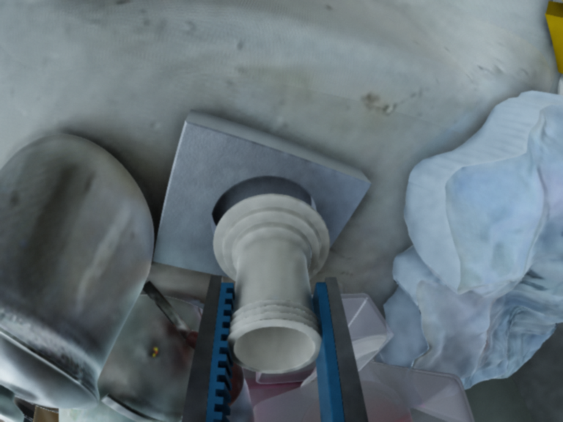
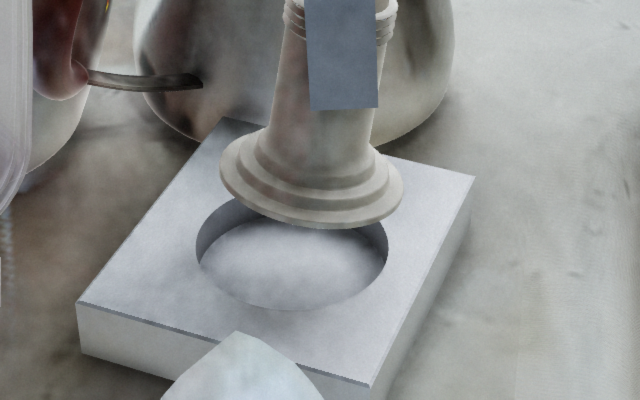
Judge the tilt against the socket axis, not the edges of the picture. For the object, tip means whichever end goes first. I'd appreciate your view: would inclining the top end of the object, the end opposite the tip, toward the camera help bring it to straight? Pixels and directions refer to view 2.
Yes
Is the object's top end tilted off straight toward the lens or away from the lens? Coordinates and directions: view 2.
Away from the lens, 7 degrees.
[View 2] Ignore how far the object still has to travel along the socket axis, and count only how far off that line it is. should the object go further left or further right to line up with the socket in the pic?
further left
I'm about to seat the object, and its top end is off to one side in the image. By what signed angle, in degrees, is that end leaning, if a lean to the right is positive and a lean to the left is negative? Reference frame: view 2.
8°
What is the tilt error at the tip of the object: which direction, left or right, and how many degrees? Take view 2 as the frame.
Left, 8°
